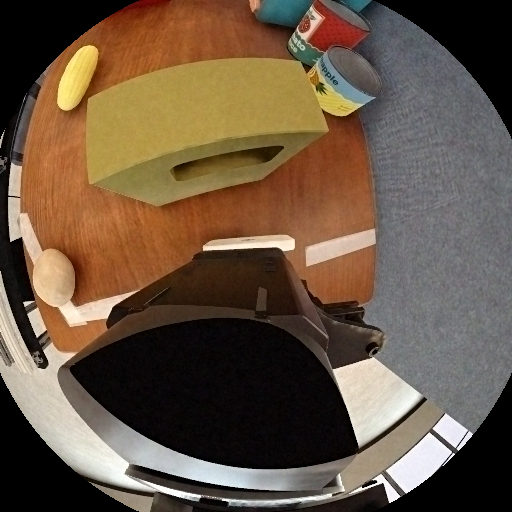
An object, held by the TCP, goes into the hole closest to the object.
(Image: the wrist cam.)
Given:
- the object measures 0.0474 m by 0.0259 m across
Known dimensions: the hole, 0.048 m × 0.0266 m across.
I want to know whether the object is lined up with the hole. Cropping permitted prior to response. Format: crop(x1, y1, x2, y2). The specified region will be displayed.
crop(90, 100, 330, 340)
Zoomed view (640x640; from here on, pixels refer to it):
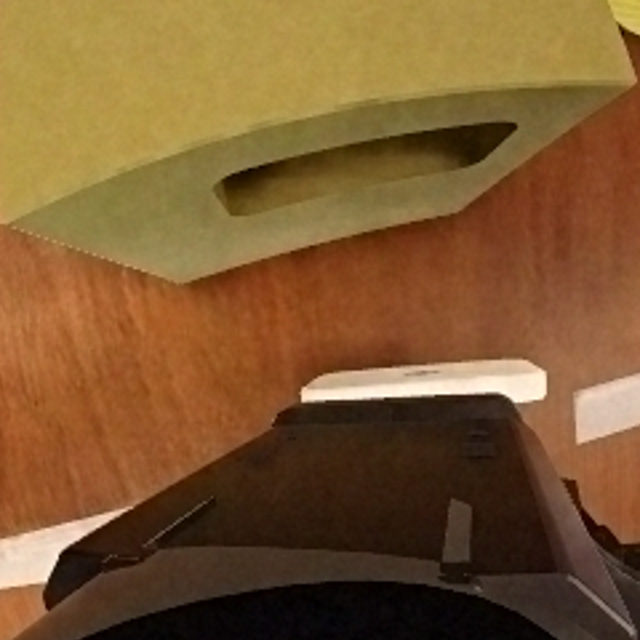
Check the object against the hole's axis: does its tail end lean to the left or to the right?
left
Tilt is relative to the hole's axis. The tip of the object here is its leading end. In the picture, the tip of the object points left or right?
right
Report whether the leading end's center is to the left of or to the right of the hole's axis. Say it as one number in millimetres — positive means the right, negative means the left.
1.0
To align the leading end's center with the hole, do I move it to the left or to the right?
left
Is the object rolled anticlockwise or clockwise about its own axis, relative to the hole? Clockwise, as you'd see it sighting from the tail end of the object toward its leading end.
anticlockwise
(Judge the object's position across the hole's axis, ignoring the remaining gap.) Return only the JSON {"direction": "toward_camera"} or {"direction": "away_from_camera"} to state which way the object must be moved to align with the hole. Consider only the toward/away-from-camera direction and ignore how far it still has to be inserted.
{"direction": "toward_camera"}
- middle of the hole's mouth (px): (364, 167)
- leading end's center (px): (422, 372)
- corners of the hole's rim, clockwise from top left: (205, 181), (528, 118), (476, 166), (233, 220)
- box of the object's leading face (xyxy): [294, 357, 551, 392]
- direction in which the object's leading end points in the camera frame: [-0.07, -0.97, -0.22]
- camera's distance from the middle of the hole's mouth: 8.8 cm
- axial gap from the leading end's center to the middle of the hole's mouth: 38.1 mm
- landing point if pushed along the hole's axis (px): (376, 192)
